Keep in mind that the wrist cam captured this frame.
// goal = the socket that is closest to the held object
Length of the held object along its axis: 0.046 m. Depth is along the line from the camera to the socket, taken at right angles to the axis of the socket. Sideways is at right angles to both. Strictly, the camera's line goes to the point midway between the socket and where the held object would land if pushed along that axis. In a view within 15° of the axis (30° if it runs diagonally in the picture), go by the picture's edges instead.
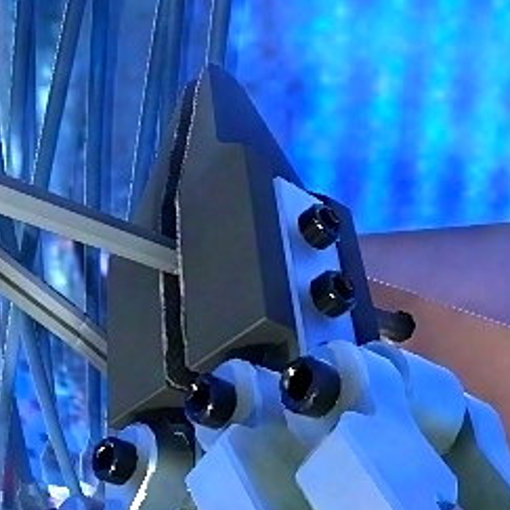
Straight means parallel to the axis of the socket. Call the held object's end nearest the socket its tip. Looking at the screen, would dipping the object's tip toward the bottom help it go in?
Yes
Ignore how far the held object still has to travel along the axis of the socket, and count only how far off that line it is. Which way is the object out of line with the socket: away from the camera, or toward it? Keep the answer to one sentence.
It is out of line away from the camera.
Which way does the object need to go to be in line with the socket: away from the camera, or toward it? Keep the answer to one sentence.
It needs to go toward the camera.
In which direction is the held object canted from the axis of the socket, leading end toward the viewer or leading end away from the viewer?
toward
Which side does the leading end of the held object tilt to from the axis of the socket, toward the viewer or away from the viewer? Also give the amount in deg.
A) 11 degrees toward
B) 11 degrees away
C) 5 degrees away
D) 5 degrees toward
A
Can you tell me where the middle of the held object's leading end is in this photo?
(388, 324)
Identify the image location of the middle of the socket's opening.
(399, 326)
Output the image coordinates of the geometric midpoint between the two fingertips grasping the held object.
(211, 71)
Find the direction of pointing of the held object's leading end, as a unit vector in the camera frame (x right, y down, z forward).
[0.66, 0.30, 0.69]
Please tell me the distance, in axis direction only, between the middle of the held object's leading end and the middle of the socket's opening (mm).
0.3 mm
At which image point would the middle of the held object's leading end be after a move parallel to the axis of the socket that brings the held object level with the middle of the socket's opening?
(388, 325)
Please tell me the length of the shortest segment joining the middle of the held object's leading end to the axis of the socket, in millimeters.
2.0 mm
